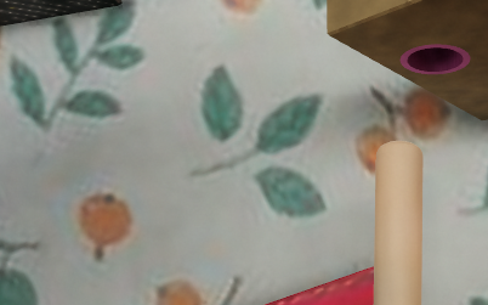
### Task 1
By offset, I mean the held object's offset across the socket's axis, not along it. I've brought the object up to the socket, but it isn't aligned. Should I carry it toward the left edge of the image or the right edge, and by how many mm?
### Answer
The right edge, 12 mm
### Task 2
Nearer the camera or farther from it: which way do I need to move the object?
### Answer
Farther from it.
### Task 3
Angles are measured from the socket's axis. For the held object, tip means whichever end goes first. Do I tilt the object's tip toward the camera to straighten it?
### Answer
Yes.
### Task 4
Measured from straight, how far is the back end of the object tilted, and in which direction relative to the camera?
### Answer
7°, toward the camera
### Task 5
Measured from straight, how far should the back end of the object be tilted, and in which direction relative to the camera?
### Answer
7°, away from the camera
